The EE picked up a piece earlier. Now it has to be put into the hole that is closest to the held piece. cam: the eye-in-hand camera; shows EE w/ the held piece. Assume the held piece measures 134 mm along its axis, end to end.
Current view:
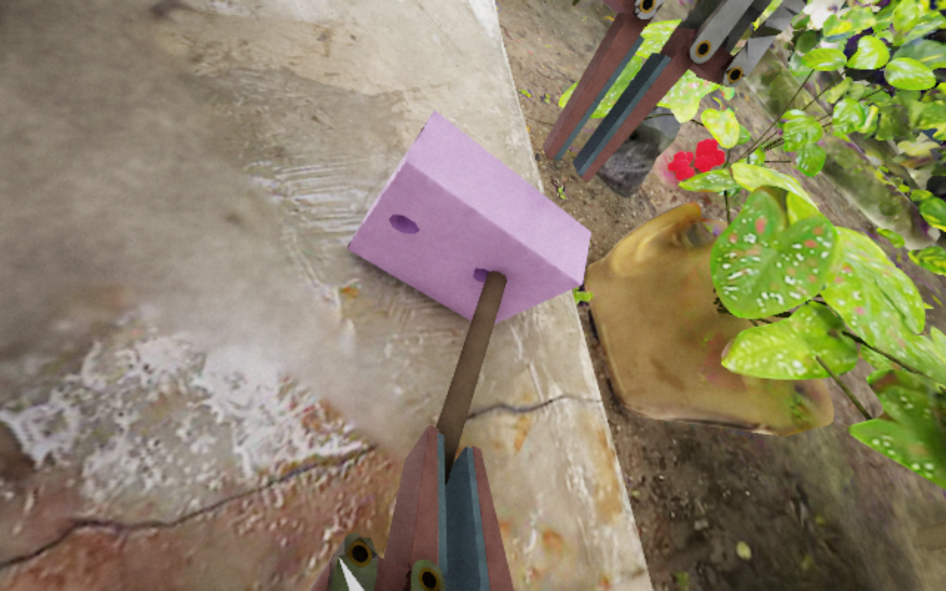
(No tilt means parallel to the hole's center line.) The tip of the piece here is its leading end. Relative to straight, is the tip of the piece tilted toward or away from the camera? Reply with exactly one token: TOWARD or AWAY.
AWAY

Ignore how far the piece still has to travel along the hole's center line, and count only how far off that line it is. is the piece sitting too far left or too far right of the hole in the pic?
too far right

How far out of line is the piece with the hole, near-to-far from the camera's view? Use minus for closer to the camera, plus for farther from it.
-5.6 mm

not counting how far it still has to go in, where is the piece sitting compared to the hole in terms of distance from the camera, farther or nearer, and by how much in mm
nearer, 5.6 mm
